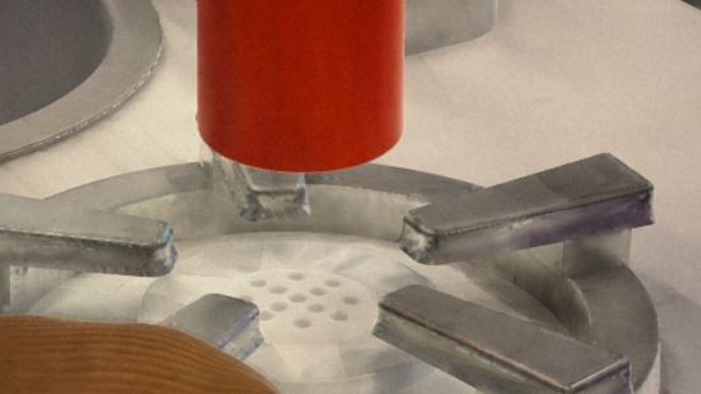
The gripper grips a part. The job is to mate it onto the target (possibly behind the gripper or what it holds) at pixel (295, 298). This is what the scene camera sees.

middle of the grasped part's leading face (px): (300, 132)
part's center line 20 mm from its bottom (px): (301, 24)
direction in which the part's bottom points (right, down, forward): [0.00, 0.89, 0.46]
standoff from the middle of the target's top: 36 mm
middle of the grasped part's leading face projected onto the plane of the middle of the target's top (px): (295, 315)
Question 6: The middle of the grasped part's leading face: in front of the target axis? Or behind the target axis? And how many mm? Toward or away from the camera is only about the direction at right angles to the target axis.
in front, 7 mm
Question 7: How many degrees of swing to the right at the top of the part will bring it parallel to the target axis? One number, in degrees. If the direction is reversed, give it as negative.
1
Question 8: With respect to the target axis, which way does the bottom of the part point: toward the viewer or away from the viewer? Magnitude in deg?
away, 1°
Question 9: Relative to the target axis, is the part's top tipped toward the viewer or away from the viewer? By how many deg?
toward, 1°
